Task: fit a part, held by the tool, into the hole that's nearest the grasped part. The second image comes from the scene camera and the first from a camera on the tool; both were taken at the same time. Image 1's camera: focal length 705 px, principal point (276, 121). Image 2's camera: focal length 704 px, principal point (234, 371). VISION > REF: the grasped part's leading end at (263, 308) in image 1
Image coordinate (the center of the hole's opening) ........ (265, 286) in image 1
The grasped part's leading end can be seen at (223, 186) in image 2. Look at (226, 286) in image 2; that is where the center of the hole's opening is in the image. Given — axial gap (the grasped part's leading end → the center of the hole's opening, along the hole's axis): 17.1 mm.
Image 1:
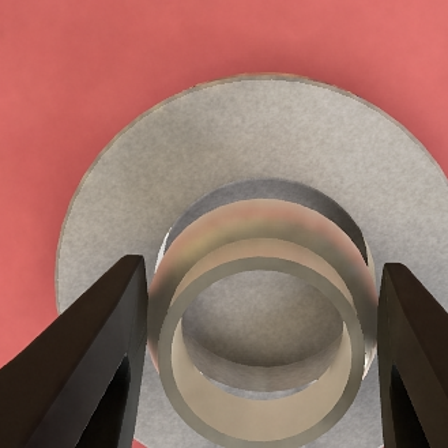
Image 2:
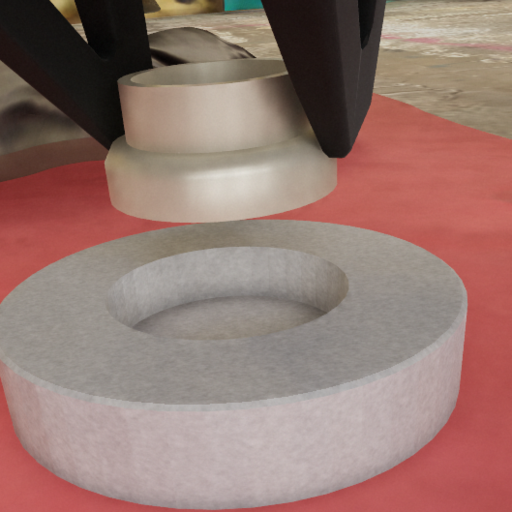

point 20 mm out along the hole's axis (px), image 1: (264, 327)
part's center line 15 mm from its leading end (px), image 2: (215, 91)
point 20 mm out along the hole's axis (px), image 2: (217, 172)
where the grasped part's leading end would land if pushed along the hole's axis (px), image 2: (230, 281)
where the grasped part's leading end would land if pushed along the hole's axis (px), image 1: (264, 275)
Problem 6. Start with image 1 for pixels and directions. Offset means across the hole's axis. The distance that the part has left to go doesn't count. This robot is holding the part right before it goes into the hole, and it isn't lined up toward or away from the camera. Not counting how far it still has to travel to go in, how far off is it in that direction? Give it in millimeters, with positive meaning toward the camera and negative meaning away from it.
+2 mm
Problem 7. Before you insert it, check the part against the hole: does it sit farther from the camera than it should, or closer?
Closer
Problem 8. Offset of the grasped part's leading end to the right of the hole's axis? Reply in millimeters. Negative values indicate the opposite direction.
0
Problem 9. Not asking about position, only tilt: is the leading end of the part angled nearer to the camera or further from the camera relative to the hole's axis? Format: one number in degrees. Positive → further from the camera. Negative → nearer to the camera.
-1
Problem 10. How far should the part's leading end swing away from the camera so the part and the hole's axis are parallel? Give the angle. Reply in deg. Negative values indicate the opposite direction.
1
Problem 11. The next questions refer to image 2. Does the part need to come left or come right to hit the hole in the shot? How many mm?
Left, 1 mm
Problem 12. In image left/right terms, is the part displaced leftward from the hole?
No
